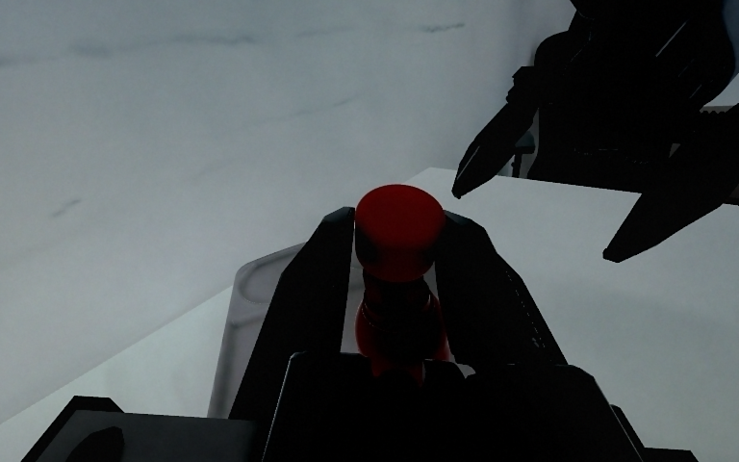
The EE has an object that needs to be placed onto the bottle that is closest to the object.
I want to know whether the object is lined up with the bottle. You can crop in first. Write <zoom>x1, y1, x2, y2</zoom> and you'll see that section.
<zoom>310, 190, 440, 320</zoom>
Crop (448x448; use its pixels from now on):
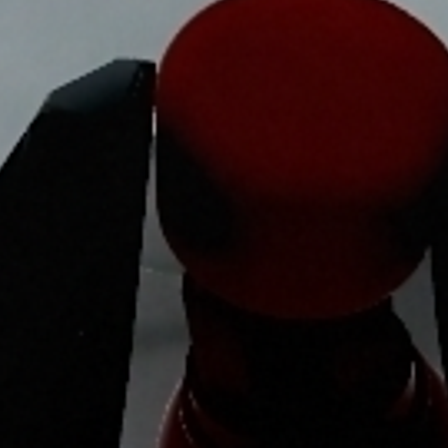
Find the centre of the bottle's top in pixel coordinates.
(285, 256)
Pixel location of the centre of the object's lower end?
(293, 201)
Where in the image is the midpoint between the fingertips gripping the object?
(297, 81)
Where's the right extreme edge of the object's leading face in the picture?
(428, 197)
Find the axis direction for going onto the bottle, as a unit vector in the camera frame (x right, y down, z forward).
[0.15, 0.85, 0.51]
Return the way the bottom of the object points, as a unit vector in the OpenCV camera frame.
[-0.03, 0.65, 0.76]
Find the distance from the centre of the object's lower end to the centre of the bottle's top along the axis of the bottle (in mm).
7.7
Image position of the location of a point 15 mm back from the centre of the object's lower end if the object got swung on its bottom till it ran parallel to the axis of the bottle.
(278, 82)
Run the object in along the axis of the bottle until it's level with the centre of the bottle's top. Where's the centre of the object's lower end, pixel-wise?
(300, 256)
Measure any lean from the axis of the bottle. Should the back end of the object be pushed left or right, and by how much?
Left, 10°
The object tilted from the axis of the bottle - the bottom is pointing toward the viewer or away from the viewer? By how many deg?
19 degrees away
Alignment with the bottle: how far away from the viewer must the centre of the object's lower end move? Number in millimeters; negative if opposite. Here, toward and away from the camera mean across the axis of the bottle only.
0.2
